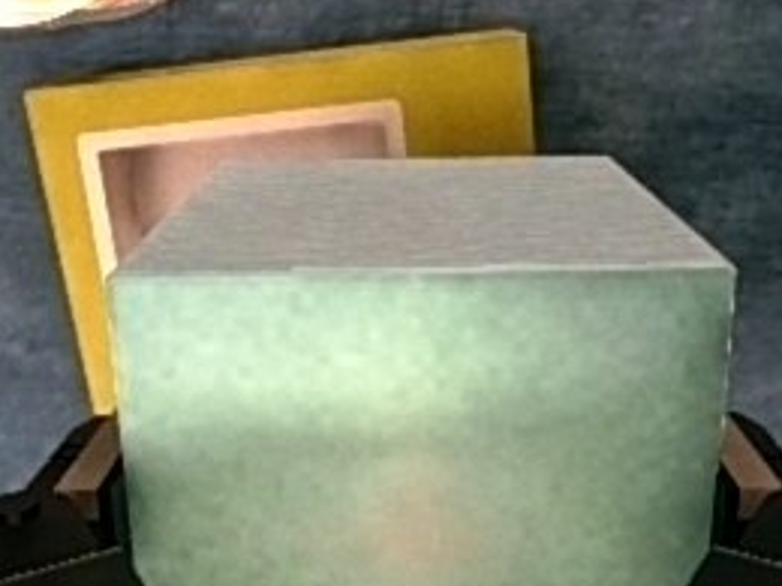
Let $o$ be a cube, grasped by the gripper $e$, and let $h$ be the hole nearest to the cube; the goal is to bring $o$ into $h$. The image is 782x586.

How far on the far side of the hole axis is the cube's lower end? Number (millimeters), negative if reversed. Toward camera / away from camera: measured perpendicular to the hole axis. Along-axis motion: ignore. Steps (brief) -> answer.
Leading end at (414, 345), hole at (260, 277)
Gap along the axis ≈ 68.2 mm
Pushed straight in, it lands at (412, 253)
Its miss has a component of 61.2 px closer to the camera
Scale that way ≈ 3.73 px/mm
Offset = 61.2 / 3.73 = 16.4 mm
Final answer: -16.4

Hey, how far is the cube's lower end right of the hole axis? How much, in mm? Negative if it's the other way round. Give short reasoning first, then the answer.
Leading end at (414, 345), hole at (260, 277)
Gap along the axis ≈ 68.2 mm
Pushed straight in, it lands at (412, 253)
Its miss has a component of 140.8 px right
Scale that way ≈ 3.9 px/mm
Offset = 140.8 / 3.9 = 36.1 mm
Final answer: 36.1

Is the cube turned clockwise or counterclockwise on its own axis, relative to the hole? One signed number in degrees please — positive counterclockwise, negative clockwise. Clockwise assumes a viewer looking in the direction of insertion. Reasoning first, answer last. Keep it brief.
Across its leading end, its midline runs from (227, 348) to (601, 343)
Matched to the hole, that would run from (229, 364) to (601, 326)
So it's rolled about 5° clockwise
Final answer: -5

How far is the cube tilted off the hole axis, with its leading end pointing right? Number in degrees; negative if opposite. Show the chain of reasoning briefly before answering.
Leading end at (414, 345)
50 mm back along its center line: (414, 467)
If it were straight, that would be at (416, 469)
The difference has a component of 2.2 px left
At about 7.04 px/mm, that's 2.2 / 7.04 = 0.3 mm
Its tail end leans asin(0.3 / 50) = 0° that way
Final answer: 0

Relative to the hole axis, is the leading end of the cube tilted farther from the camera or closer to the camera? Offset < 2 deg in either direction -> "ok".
ok

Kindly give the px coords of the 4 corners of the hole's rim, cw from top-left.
(92, 150), (384, 118), (416, 394), (148, 421)

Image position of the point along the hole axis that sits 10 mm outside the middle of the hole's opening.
(255, 288)

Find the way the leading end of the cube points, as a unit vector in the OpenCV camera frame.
[0.01, -0.29, 0.96]
